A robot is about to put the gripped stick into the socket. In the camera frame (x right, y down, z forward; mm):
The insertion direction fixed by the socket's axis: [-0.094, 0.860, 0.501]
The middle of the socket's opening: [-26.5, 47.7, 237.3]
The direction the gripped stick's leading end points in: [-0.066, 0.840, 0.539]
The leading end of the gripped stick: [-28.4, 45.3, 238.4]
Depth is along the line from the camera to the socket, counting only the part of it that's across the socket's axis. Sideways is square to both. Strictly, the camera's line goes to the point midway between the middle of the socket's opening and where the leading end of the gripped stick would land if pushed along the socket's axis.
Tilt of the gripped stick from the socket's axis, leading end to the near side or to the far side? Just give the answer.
far side

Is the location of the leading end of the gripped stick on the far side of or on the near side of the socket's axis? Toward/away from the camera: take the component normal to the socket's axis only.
far side

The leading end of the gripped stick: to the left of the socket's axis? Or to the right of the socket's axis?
left

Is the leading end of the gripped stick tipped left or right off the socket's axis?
right
